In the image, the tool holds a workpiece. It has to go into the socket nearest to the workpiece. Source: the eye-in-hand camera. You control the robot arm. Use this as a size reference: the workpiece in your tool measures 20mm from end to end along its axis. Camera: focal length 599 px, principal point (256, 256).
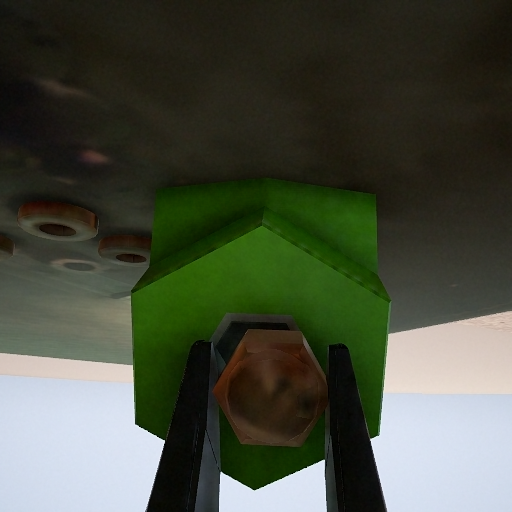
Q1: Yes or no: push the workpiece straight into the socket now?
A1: No. Swing the workpiece's rear end 13 degrees farther from the camera, pivoting on its leading end. Shift the workpiece 3.1 mm left and 2.7 mm farther from the camera. Then push it straight in.
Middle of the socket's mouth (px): (258, 366)
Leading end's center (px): (273, 374)
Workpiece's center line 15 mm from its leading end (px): (272, 396)
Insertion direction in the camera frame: [0.04, -0.26, 0.96]
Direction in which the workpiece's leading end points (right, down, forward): [0.04, -0.04, 1.00]
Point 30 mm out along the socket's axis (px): (250, 453)
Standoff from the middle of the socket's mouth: 8.4 mm
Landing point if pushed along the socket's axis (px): (274, 354)
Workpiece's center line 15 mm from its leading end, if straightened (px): (272, 416)
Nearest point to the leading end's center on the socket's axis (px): (256, 386)
